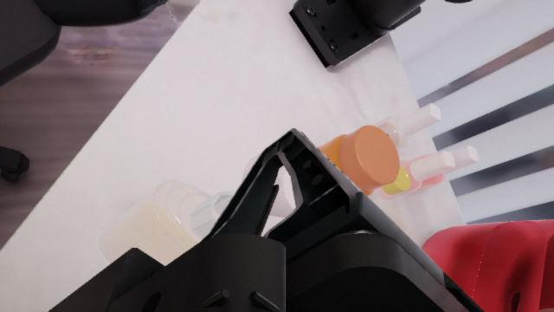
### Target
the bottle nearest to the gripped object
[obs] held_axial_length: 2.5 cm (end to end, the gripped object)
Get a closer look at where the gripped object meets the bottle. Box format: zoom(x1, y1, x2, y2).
zoom(170, 140, 340, 310)
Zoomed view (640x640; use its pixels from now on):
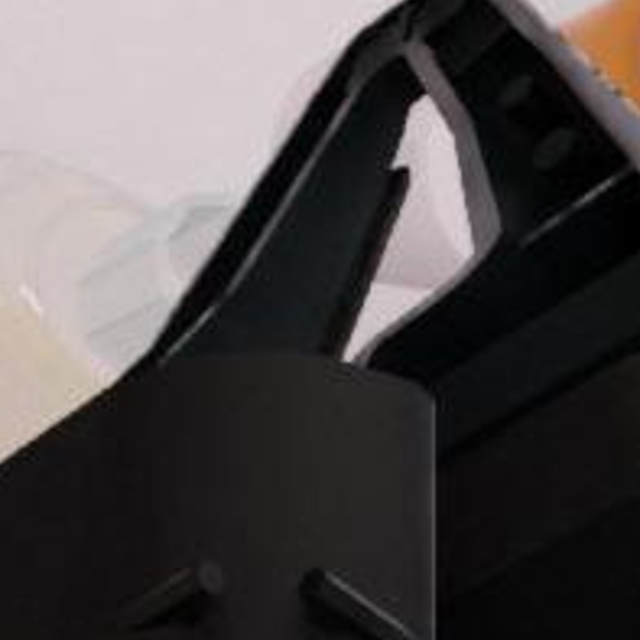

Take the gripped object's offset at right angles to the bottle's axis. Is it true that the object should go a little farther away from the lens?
Yes

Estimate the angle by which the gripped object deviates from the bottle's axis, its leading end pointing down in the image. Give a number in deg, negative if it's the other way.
-14

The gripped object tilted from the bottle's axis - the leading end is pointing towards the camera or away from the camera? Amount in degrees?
10° away

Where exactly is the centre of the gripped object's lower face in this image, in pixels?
[372, 162]

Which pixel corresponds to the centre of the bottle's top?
[222, 263]

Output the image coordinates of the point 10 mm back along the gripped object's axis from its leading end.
[435, 162]

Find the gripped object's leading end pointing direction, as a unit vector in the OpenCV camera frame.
[-0.54, 0.05, 0.84]

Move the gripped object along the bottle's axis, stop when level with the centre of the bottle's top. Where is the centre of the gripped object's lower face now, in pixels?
[180, 264]
